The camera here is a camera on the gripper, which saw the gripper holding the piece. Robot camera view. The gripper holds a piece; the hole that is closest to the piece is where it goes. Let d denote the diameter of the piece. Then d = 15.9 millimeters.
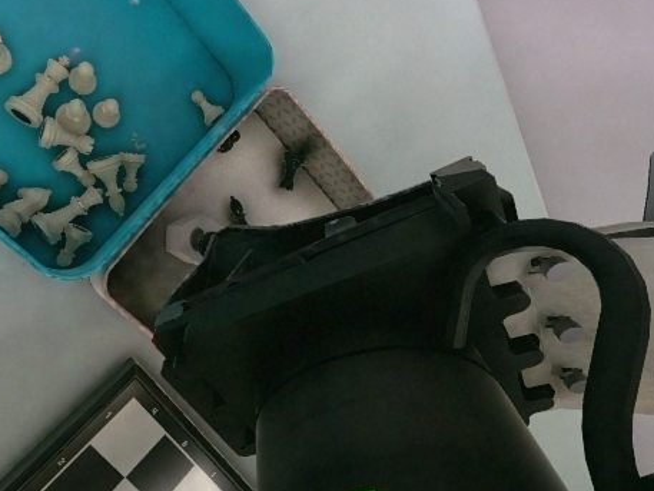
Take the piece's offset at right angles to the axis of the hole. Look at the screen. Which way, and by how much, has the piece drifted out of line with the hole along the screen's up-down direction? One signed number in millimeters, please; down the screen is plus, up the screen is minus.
+3 mm
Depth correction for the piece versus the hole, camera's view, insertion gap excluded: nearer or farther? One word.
farther
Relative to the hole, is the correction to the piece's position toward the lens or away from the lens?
Away from the lens
